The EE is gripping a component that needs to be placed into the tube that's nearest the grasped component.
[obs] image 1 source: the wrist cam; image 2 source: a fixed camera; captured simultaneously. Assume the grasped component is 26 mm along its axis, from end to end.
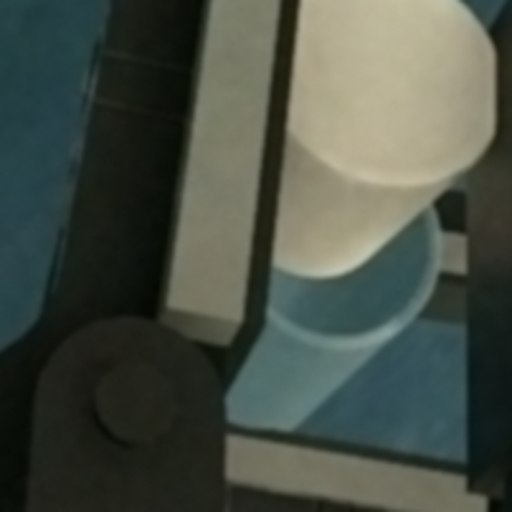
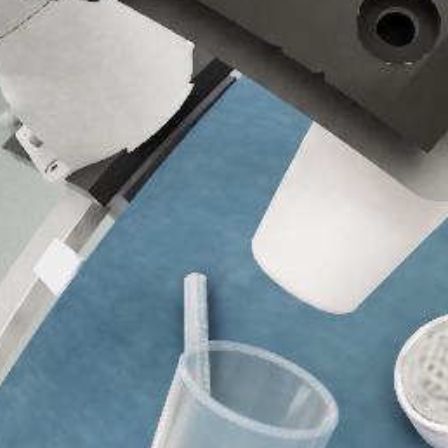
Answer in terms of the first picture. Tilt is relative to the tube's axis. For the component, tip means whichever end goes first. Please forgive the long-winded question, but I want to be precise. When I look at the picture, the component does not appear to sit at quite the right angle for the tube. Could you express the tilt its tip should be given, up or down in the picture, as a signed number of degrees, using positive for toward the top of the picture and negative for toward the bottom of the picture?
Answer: +10°
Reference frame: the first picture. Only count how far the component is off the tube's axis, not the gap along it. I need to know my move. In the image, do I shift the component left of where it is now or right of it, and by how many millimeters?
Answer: Right of it, 5 mm
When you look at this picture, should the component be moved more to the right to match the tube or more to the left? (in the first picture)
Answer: right
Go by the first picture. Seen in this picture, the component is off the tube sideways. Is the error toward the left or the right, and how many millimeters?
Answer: Toward the left, 5 mm
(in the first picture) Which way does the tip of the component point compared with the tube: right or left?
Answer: Left
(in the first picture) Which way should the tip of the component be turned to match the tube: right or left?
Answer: Right
